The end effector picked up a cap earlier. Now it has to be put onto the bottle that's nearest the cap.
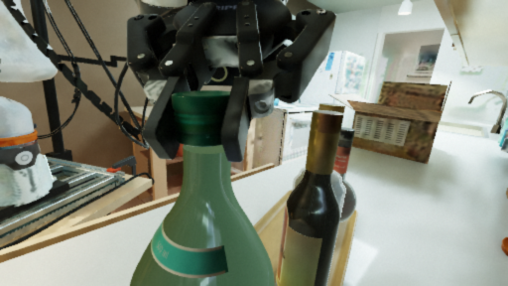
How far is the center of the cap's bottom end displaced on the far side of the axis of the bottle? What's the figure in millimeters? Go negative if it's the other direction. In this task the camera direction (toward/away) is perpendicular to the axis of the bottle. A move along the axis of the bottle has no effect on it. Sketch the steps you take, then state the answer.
Leading end at [207, 138], bottle at [207, 146]
Gap along the axis ≈ 4.4 mm
Pushed straight on, it lands at [207, 146]
Its miss has a component of 0.2 px towards the camera
Scale that way ≈ 0.56 px/mm
Offset = 0.2 / 0.56 = 0.4 mm
So: -0.4
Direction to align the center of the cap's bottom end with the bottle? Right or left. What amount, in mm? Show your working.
Leading end at [207, 138], bottle at [207, 146]
Gap along the axis ≈ 4.4 mm
Pushed straight on, it lands at [207, 146]
Its miss has a component of 0.2 px left
Scale that way ≈ 1.93 px/mm
Offset = 0.2 / 1.93 = 0.1 mm
So: 0.1 mm right
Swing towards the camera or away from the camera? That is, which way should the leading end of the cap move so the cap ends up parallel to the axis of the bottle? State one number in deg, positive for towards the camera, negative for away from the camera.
1
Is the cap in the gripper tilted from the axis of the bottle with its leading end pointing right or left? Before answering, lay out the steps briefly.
Leading end at [207, 138]
20 mm back along its center line: [205, 99]
If it were straight, that would be at [208, 99]
The difference has a component of 3.1 px left
At about 2.06 px/mm, that's 3.1 / 2.06 = 1.5 mm
Its tail end leans asin(1.5 / 20) = 4° that way, so its leading end points right
So: right
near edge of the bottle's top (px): [207, 154]
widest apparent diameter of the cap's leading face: 61 px
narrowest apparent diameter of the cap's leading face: 17 px
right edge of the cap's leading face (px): [237, 136]
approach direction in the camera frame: [-0.07, 0.96, 0.27]
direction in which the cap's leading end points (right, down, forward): [0.00, 0.95, 0.30]
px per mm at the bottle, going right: 1.9
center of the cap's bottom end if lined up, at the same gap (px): [207, 138]
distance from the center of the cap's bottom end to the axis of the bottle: 0.3 mm
